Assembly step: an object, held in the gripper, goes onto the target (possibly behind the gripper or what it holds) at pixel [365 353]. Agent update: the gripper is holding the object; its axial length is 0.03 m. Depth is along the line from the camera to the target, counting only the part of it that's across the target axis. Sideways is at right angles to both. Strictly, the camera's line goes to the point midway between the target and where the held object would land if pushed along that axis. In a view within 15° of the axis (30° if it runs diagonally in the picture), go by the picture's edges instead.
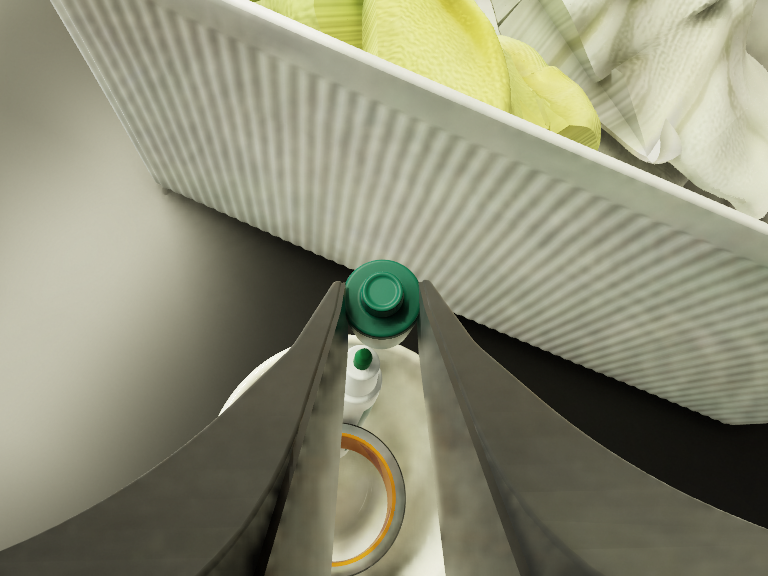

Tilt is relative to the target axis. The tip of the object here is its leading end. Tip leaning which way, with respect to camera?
Away from the camera.
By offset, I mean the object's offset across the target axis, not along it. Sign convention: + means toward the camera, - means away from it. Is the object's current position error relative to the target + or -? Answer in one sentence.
The error is -.
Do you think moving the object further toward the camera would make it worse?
No
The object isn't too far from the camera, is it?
Yes, it is.
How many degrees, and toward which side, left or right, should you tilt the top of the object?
7 degrees, right
